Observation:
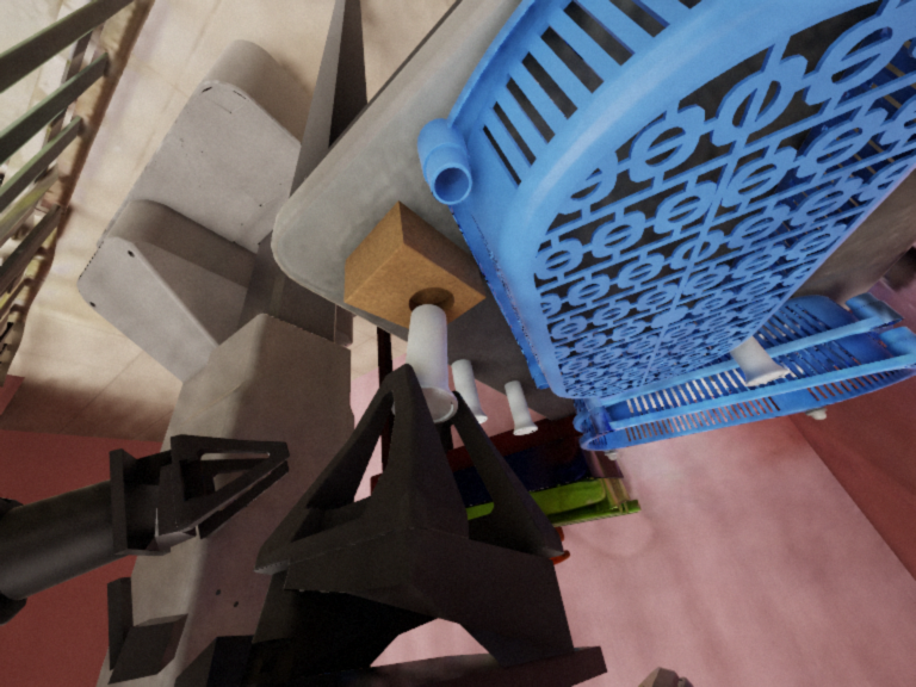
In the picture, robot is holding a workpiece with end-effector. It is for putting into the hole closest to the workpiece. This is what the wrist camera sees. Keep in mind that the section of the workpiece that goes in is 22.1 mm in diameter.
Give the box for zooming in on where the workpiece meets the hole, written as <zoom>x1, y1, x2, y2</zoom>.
<zoom>350, 260, 530, 440</zoom>
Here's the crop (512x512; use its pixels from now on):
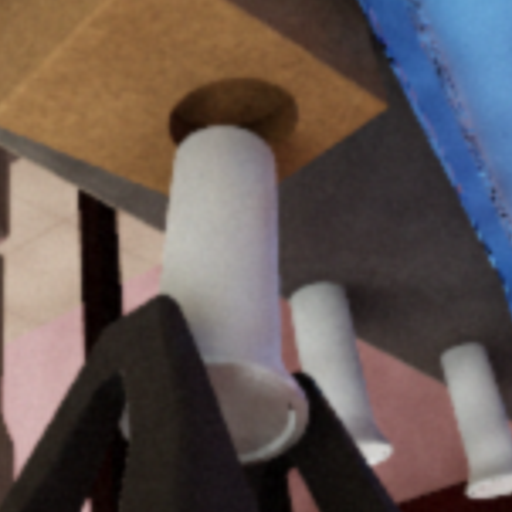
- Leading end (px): (225, 165)
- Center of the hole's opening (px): (234, 123)
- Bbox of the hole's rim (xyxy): [168, 77, 299, 163]
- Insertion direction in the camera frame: [-0.17, -0.84, 0.51]
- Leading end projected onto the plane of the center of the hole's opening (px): (222, 148)
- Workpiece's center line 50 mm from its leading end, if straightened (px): (257, 376)
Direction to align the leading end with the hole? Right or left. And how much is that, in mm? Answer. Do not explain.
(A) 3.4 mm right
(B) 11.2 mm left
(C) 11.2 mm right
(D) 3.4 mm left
A
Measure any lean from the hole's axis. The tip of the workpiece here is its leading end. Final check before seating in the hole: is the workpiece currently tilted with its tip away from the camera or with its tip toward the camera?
It is tilted with its tip 15° away from the camera.
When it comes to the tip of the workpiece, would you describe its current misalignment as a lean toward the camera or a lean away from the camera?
Away
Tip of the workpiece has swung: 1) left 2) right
2
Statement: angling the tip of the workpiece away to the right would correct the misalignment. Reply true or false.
false
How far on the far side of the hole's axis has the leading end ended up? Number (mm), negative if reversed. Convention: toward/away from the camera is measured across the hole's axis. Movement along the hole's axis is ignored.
8.0
